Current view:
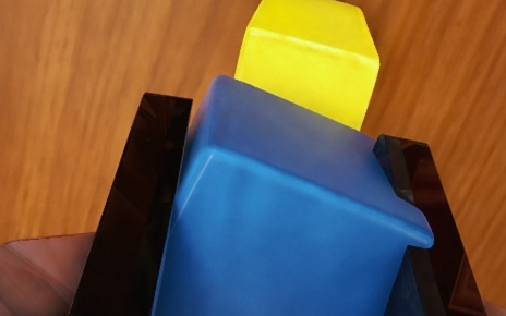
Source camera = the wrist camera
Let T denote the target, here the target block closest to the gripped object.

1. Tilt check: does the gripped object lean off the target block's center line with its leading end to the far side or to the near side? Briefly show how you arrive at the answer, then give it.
Leading end at [260, 179]
30 mm back along its center line: [268, 292]
If it were straight, that would be at [235, 296]
The difference has a component of 8.7 px to the near side
At about 6.82 px/mm, that's 8.7 / 6.82 = 1.3 mm
Its back end leans asin(1.3 / 30) = 2° that way, so its leading end points to the far side
Final answer: far side
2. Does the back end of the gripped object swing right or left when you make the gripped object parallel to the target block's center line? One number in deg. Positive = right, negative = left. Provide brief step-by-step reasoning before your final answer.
Leading end at [260, 179]
30 mm back along its center line: [268, 292]
If it were straight, that would be at [235, 296]
The difference has a component of 31.6 px right
At about 8.37 px/mm, that's 31.6 / 8.37 = 3.8 mm
Its back end leans asin(3.8 / 30) = 7° that way, so its leading end points left
Final answer: -7
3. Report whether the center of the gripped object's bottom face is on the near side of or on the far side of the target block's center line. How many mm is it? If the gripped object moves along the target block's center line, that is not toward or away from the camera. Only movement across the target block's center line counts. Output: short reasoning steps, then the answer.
Leading end at [260, 179], target block at [296, 107]
Gap along the axis ≈ 27.5 mm
Pushed straight on, it lands at [273, 119]
Its miss has a component of 15.6 px to the far side
Scale that way ≈ 4.33 px/mm
Offset = 15.6 / 4.33 = 3.6 mm
Final answer: far side, 3.6 mm
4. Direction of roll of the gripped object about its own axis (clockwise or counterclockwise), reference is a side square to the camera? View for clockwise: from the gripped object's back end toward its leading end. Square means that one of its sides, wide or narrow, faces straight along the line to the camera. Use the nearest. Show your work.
Across its leading end, its midline runs from [179, 145] to [339, 211]
Square to the camera, that would run from [173, 185] to [349, 173]
So it's rolled about 29° clockwise
Final answer: clockwise
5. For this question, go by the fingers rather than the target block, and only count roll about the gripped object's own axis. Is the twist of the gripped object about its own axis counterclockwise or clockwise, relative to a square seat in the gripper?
clockwise
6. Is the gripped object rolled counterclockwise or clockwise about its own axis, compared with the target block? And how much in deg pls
clockwise, 12°
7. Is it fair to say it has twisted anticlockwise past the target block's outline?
No
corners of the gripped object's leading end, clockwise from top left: [215, 65], [381, 138], [300, 279], [145, 218]
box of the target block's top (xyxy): [216, 25, 384, 183]
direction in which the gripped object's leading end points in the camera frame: [-0.01, -0.31, 0.95]
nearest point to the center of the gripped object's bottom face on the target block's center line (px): [289, 165]
